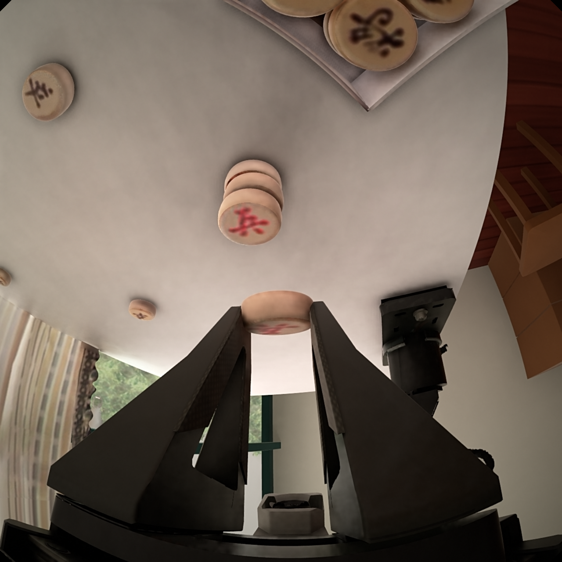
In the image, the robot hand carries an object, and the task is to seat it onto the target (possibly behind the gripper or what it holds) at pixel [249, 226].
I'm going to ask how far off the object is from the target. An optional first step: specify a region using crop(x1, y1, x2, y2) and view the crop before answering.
crop(190, 140, 420, 370)
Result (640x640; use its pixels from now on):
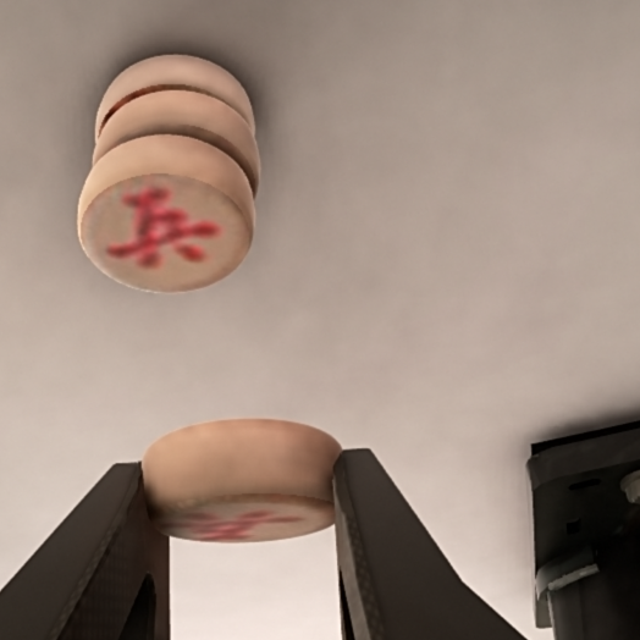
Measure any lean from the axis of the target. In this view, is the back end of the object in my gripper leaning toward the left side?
No
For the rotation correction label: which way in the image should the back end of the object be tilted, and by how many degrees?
Left, 2°
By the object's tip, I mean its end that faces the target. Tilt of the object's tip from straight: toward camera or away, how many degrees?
Toward, 10°
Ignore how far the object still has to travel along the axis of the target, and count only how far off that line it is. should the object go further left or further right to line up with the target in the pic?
further left
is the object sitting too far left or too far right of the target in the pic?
too far right
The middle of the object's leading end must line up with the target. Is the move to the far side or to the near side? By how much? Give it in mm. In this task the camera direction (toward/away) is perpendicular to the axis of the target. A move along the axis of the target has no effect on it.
6.7 mm to the near side
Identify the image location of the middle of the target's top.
[164, 241]
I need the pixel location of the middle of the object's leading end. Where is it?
[242, 450]
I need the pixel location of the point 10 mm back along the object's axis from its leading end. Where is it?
[245, 524]
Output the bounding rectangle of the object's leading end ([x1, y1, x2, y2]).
[142, 412, 341, 478]
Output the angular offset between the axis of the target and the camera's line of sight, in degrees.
46
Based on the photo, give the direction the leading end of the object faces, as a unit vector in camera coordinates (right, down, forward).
[-0.04, -0.92, 0.40]
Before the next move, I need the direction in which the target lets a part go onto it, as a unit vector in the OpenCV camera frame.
[-0.01, -0.84, 0.55]
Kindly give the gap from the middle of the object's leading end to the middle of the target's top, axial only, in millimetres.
30.6
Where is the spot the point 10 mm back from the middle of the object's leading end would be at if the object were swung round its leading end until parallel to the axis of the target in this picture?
[243, 520]
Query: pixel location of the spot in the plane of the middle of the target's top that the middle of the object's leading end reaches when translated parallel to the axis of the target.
[241, 274]
